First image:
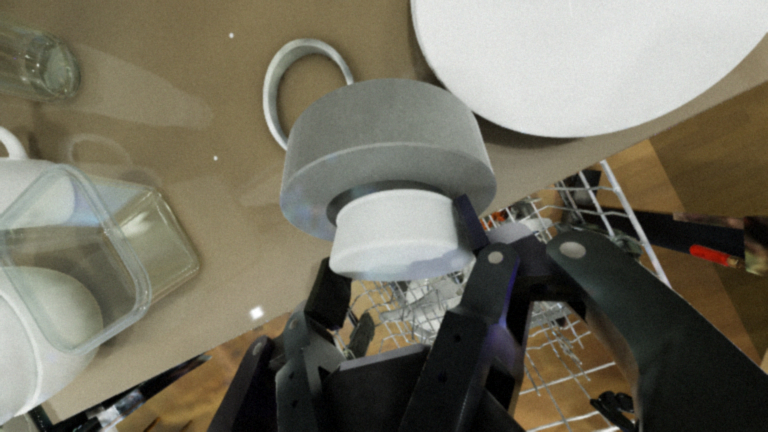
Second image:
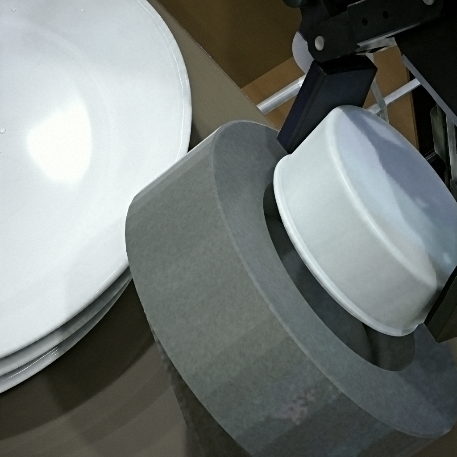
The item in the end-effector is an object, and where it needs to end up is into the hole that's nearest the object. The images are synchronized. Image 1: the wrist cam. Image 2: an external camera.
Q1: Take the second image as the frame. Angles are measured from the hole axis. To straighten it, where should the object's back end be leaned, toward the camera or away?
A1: It should be leaned away from the camera.
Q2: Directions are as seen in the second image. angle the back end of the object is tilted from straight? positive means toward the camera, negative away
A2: +2°
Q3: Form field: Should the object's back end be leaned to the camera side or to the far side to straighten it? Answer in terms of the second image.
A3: The back end should be leaned 2° to the far side.
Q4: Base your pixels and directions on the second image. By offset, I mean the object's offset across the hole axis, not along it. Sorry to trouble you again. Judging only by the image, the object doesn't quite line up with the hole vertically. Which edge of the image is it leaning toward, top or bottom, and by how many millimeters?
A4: Top, 6.2 mm
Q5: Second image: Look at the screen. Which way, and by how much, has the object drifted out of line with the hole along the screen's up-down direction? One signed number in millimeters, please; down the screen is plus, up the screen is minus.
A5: -6.2 mm
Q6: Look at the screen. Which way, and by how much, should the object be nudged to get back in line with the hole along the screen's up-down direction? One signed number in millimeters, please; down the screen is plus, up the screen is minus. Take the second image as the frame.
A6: +6.2 mm
